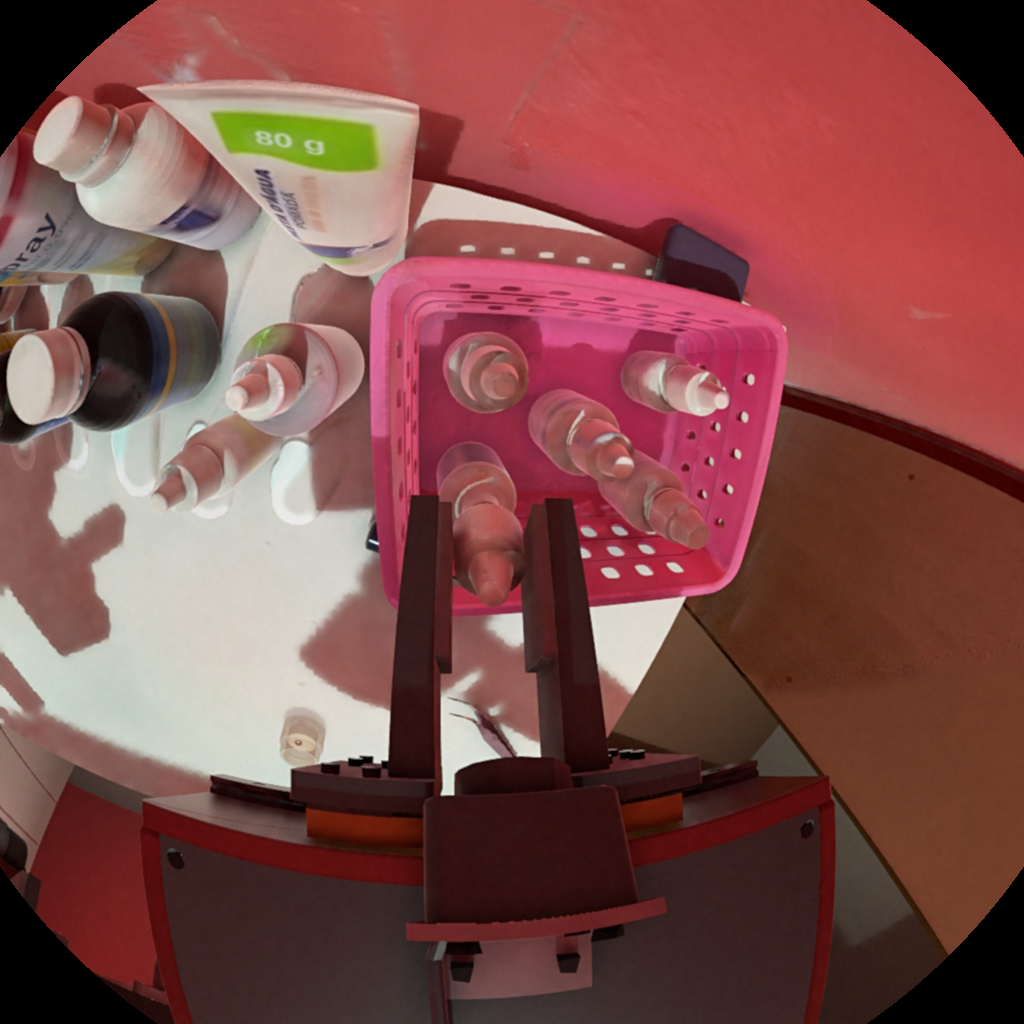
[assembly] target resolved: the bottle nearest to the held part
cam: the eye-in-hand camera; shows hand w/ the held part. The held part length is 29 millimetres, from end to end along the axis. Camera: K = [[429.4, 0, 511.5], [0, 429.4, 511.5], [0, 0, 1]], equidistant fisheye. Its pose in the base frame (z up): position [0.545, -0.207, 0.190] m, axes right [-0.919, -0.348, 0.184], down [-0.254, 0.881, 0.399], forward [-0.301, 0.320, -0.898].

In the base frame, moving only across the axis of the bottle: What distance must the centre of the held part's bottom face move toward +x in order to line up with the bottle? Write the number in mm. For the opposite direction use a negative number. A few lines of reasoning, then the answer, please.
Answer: Move to the right ≈ 0.5 mm, along [-0.83, -0.56, 0.00]
Move away from the viewer ≈ 8.4 mm, along [-0.56, 0.83, 0.00]
x: 0.5 × -0.83 + 8.4 × -0.56 = -5.1 mm
=> -5.1
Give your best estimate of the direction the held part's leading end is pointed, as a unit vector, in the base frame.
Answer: [-0.07, -0.03, -1.00]
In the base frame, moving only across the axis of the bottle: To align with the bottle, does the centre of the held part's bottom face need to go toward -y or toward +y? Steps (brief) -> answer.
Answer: Move to the right ≈ 0.5 mm, along [-0.83, -0.56, 0.00]
Move away from the viewer ≈ 8.4 mm, along [-0.56, 0.83, 0.00]
y: 0.5 × -0.56 + 8.4 × 0.83 = 6.7 mm
=> +y
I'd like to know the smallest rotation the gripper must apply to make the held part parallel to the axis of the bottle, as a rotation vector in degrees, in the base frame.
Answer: [2, -4, 0]
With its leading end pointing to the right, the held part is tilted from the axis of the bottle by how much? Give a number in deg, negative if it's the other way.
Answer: 5
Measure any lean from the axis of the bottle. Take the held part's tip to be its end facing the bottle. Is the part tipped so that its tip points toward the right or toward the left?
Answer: Its tip points toward the right.
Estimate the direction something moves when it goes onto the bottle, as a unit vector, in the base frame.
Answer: [0.00, 0.00, -1.00]
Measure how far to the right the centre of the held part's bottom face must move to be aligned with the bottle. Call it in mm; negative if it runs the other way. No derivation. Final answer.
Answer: 0.5
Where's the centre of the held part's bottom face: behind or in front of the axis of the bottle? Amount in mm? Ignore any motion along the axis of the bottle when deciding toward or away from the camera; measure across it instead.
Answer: in front, 8.4 mm
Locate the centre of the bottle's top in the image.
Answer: (483, 519)
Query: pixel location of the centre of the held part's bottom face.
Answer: (486, 535)
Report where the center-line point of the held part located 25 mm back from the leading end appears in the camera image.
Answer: (492, 585)
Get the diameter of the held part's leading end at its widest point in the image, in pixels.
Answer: 71 px
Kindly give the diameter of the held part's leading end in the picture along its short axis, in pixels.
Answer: 63 px
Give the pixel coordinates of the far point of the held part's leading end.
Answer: (495, 565)
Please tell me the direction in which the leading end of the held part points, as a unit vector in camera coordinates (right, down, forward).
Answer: [-0.10, -0.41, 0.91]
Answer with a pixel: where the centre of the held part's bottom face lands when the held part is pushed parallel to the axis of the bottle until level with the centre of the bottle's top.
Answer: (475, 498)
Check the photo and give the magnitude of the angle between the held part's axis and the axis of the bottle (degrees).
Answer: 5°
